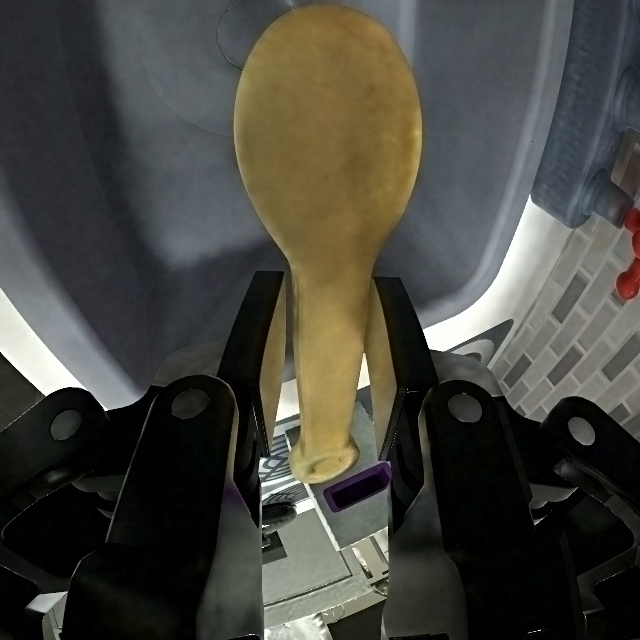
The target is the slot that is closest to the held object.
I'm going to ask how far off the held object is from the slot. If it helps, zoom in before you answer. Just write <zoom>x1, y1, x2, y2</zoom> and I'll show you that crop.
<zoom>140, 250, 430, 540</zoom>
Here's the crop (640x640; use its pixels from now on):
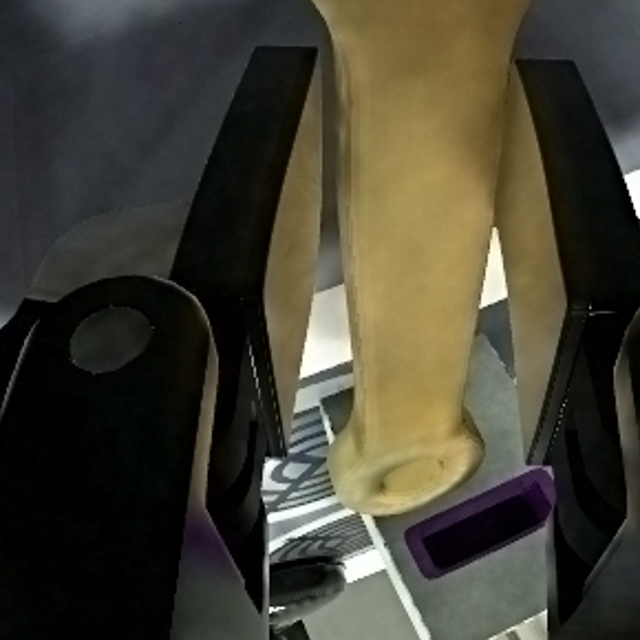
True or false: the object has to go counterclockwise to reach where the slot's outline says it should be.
True.
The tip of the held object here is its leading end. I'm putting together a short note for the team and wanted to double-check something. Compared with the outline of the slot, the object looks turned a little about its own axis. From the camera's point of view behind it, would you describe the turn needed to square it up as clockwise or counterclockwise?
Counterclockwise
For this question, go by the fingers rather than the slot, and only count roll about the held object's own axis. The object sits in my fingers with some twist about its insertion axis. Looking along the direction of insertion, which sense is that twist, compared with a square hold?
Counterclockwise
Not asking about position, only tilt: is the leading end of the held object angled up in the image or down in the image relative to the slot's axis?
Down
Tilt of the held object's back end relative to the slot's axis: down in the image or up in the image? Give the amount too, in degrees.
Up, 14.1°
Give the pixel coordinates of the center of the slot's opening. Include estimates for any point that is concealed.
[487, 522]
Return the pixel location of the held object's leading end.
[404, 494]
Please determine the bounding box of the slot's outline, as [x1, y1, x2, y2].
[415, 473, 556, 572]
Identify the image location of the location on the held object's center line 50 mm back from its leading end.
[411, 338]
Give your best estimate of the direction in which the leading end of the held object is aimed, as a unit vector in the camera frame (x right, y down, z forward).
[-0.01, 0.83, 0.56]
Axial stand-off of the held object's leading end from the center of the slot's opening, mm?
Unclear from nearly end-on: probably 17 to 36 mm. A side view would help.
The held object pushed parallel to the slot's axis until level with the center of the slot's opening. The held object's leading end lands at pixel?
[403, 517]
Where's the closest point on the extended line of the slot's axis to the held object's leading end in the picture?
[499, 500]
